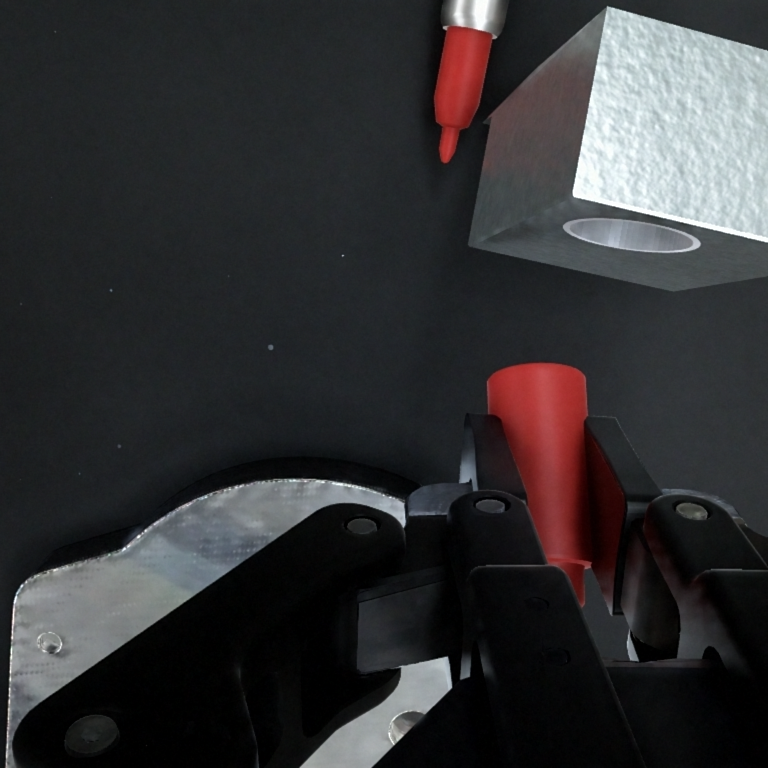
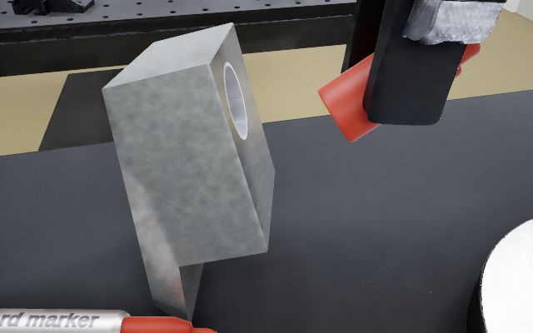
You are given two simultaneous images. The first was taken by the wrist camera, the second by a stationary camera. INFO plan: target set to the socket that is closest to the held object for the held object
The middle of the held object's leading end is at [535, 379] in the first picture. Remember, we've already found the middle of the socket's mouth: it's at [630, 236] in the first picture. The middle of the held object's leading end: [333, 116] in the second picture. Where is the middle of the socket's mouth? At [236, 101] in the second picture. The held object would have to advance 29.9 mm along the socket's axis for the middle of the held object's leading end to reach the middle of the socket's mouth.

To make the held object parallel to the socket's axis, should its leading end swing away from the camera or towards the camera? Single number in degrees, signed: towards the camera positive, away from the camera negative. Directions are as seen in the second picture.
2

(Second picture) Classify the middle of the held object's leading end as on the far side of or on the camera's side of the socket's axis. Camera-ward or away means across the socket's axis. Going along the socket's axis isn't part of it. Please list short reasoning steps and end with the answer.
The second picture: leading end at [333, 116], socket at [236, 101]
The first picture: leading end at [535, 379], socket at [630, 236]
Let g be the gap along the axis, d the offset away from the second picture's camera, and s the offset downward in the second picture
s ≈ 11.2 mm
In the second picture it looks 27.8 mm out along the axis: 0.98 g + 0.2 d - 0.01 s = 27.8
In the first picture it looks -12.9 mm across the axis (right is positive): 0.72 d - 0.7 s = -12.9
Solving: g = 29.9 mm, d = -7.0 mm
So: camera's side
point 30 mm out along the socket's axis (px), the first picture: [601, 390]
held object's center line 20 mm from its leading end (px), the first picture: [540, 478]
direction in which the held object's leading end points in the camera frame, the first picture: [0.02, -0.94, 0.33]
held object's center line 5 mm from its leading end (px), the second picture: [348, 107]
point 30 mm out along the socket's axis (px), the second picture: [327, 80]
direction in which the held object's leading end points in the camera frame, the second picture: [-0.82, 0.52, 0.23]
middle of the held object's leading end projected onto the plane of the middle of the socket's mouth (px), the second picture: [239, 136]
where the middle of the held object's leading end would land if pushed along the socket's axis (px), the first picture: [563, 230]

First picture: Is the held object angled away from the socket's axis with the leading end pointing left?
yes

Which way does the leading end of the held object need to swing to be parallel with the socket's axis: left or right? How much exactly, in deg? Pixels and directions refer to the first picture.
13° right
